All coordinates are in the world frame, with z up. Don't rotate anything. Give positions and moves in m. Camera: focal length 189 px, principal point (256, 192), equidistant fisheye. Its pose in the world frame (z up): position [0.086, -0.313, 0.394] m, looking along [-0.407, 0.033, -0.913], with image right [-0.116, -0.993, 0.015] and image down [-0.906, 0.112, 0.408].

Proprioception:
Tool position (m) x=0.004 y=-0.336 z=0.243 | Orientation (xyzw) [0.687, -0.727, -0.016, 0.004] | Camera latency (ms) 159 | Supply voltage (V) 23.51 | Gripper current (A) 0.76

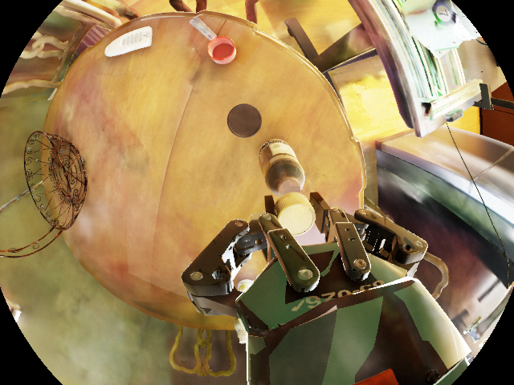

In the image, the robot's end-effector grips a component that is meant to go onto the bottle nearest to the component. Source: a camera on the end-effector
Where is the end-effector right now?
x=0.004 y=-0.336 z=0.243
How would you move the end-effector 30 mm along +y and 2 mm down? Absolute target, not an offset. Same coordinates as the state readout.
x=0.004 y=-0.306 z=0.241
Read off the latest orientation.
[0.687, -0.727, -0.016, 0.004]
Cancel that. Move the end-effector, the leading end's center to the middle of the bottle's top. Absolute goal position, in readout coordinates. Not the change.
x=-0.002 y=-0.344 z=0.205
